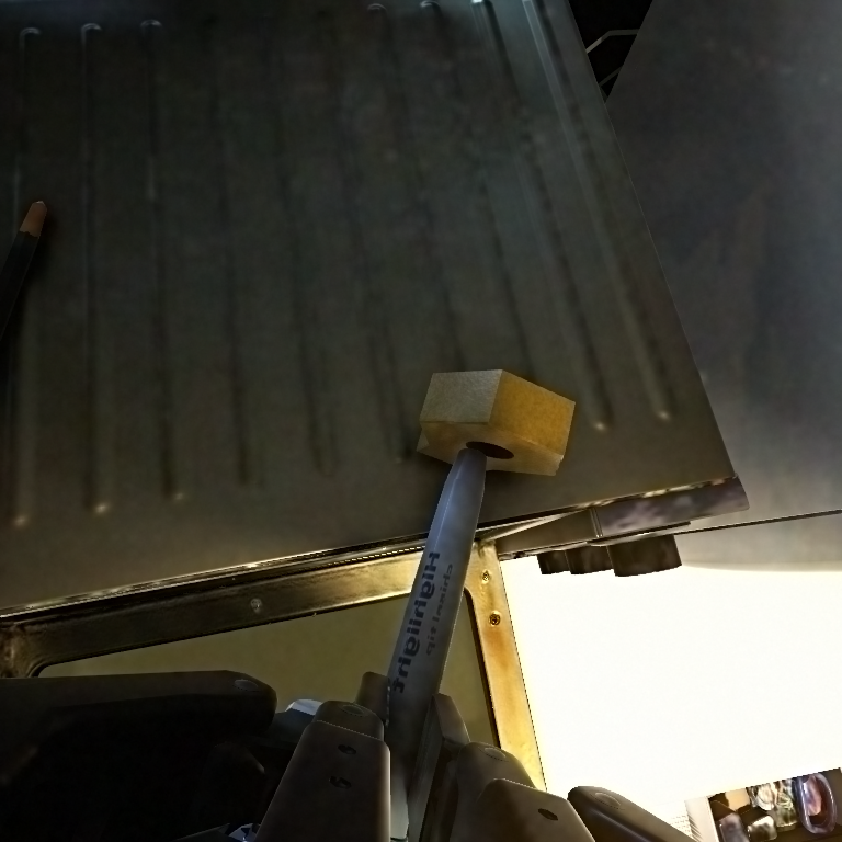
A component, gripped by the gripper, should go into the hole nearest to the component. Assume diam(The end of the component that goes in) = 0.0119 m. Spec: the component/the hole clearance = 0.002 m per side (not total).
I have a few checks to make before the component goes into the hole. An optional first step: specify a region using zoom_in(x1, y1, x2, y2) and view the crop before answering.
zoom_in(410, 410, 590, 590)
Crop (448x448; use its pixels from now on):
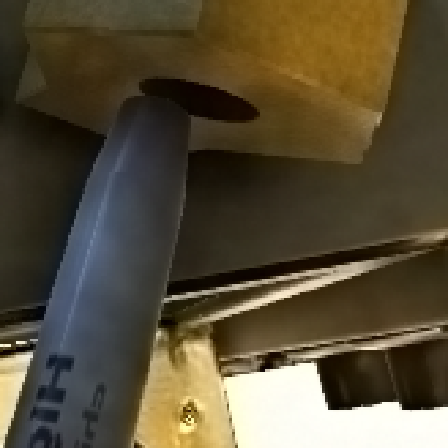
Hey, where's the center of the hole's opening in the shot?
[198, 100]
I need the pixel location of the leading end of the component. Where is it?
[156, 112]
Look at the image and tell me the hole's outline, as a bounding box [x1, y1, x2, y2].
[138, 77, 258, 122]
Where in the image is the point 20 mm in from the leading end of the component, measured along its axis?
[119, 253]
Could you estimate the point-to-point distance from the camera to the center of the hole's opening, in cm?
16.8 cm
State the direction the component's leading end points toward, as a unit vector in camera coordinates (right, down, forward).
[0.28, -0.83, 0.48]
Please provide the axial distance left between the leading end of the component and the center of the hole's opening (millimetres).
3.2
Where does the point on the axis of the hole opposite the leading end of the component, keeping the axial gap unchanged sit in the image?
[192, 123]
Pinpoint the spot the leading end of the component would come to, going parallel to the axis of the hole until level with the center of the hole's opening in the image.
[162, 89]
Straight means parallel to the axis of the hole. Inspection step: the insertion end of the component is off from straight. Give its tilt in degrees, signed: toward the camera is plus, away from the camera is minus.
-12°
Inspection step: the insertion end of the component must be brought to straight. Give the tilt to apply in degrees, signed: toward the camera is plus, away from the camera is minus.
12°
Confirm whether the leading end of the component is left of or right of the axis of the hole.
left
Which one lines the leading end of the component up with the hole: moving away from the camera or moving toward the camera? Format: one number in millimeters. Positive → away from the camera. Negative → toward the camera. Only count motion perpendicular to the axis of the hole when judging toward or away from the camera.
1.0
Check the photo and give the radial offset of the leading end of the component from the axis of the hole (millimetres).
4.9
